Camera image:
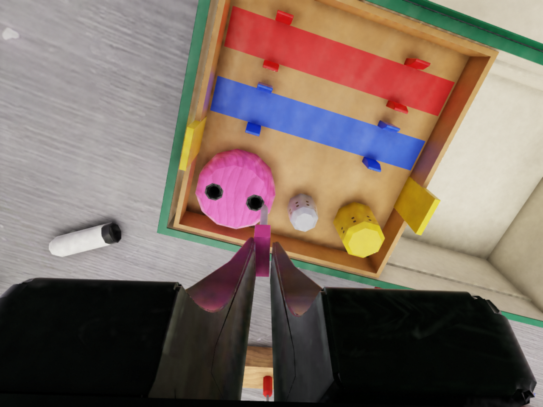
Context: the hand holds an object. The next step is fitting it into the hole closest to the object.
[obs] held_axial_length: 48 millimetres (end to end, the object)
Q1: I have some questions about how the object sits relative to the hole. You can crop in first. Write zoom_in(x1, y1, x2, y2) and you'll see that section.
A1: zoom_in(220, 160, 320, 260)
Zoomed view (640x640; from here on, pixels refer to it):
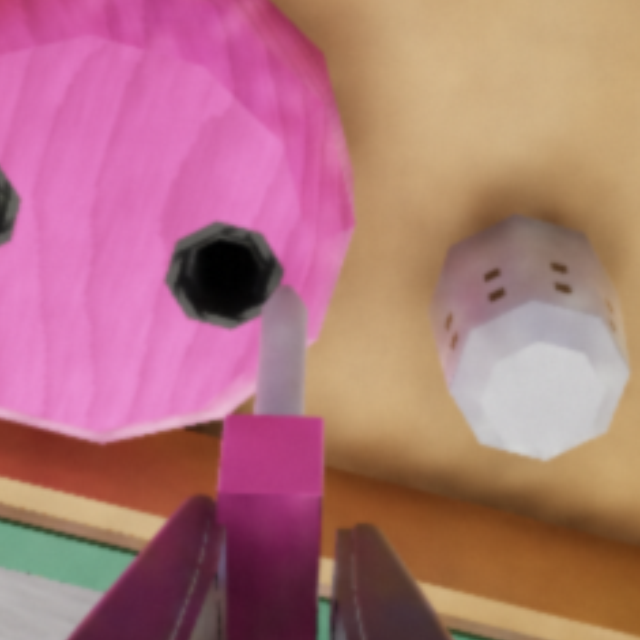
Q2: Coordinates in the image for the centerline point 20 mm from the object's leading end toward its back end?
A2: [279, 410]
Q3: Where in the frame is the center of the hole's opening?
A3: [224, 276]
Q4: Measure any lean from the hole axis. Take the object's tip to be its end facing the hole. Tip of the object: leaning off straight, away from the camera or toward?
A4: Toward
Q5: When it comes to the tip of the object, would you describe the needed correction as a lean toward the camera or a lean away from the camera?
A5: Away
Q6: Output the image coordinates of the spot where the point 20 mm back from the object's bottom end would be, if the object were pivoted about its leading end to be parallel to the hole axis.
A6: [283, 396]
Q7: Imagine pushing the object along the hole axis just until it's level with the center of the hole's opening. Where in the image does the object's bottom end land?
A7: [286, 282]
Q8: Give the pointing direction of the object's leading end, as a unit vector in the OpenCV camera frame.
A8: [0.01, -0.47, 0.88]
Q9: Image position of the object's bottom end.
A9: [285, 291]
